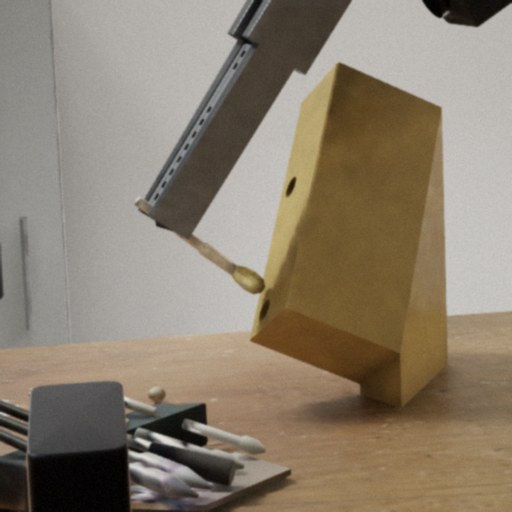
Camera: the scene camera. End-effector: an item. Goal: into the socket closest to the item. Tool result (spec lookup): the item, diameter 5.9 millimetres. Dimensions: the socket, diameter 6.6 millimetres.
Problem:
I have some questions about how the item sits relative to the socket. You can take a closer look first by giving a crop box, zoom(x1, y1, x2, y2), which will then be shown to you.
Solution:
zoom(180, 200, 350, 370)
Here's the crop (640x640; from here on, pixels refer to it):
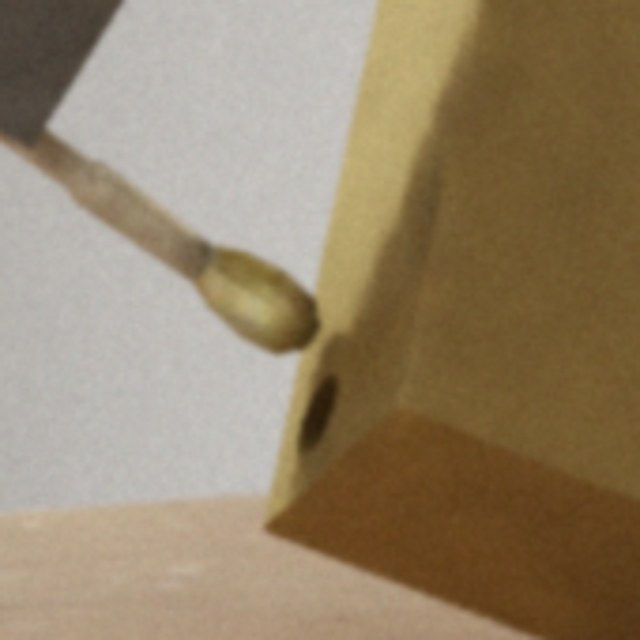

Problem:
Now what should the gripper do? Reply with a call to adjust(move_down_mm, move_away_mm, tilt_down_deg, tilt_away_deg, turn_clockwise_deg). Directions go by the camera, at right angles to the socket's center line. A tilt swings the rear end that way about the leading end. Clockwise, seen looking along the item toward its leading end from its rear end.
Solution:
adjust(5.1, -4.5, 13, 6, 0)

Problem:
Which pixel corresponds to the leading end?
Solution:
[310, 337]

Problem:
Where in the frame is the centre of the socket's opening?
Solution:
[317, 414]

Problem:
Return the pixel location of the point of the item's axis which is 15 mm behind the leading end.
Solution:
[157, 228]

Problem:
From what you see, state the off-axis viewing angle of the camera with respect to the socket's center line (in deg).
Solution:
74°

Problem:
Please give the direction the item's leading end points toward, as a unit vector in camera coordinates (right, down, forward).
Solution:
[0.76, 0.55, 0.35]

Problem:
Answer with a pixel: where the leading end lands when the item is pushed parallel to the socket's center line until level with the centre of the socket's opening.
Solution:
[327, 344]
